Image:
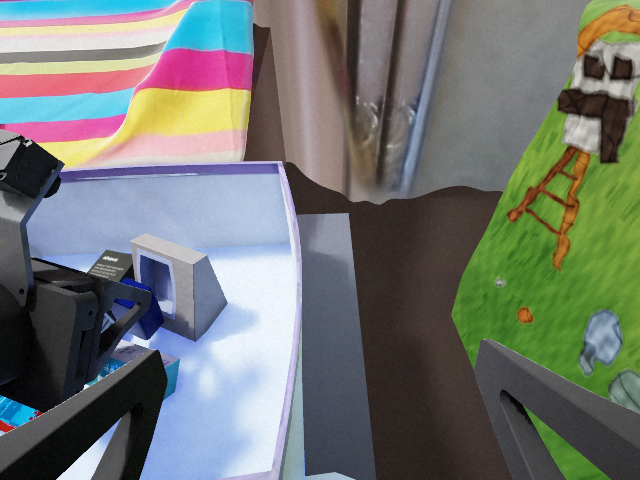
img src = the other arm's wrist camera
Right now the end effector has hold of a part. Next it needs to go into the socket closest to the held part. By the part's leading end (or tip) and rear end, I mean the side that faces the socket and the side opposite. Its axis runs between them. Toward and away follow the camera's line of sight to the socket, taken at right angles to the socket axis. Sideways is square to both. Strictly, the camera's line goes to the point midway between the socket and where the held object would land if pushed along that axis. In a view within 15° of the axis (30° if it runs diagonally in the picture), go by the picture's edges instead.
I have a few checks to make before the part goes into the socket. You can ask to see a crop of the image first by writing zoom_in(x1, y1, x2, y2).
zoom_in(90, 220, 230, 360)
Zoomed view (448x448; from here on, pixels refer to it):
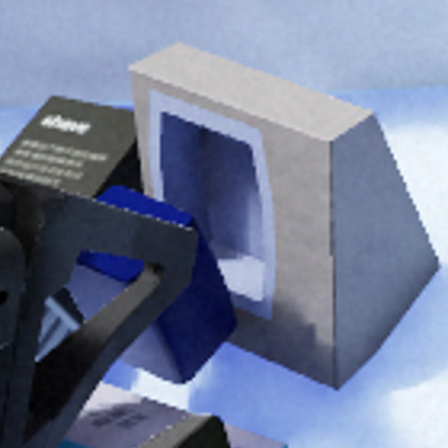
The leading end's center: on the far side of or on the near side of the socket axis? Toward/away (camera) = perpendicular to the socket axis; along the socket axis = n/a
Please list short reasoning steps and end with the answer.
Leading end at (181, 255), socket at (212, 209)
Gap along the axis ≈ 9.4 mm
Pushed straight in, it lands at (207, 237)
Its miss has a component of 21.4 px to the far side
Scale that way ≈ 2.21 px/mm
Offset = 21.4 / 2.21 = 9.7 mm
Answer: Far side
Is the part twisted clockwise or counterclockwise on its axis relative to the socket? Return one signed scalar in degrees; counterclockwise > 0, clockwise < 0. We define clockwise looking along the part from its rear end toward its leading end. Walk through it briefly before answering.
Across its leading end, its midline runs from (137, 237) to (226, 273)
Matched to the socket, that would run from (138, 238) to (225, 272)
So it's rolled about 2° clockwise
Answer: -2
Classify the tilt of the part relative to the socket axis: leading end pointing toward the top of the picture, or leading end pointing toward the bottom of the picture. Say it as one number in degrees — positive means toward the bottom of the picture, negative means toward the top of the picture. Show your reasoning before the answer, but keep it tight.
Leading end at (181, 255)
10 mm back along its center line: (154, 282)
If it were straight, that would be at (152, 275)
The difference has a component of 8.0 px toward the bottom of the picture
At about 3.75 px/mm, that's 8.0 / 3.75 = 2.1 mm
Its rear end leans asin(2.1 / 10) = 12° that way, so its leading end points toward the top of the picture
Answer: -12
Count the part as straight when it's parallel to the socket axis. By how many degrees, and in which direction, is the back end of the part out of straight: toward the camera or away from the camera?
11°, away from the camera
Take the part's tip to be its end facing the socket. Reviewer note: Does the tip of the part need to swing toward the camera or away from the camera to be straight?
The tip needs to swing 11° away from the camera.
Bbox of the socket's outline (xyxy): [153, 107, 267, 305]
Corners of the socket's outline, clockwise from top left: (153, 107), (258, 147), (267, 305), (170, 264)
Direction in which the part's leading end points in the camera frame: [0.36, -0.62, 0.70]
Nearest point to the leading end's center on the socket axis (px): (185, 226)
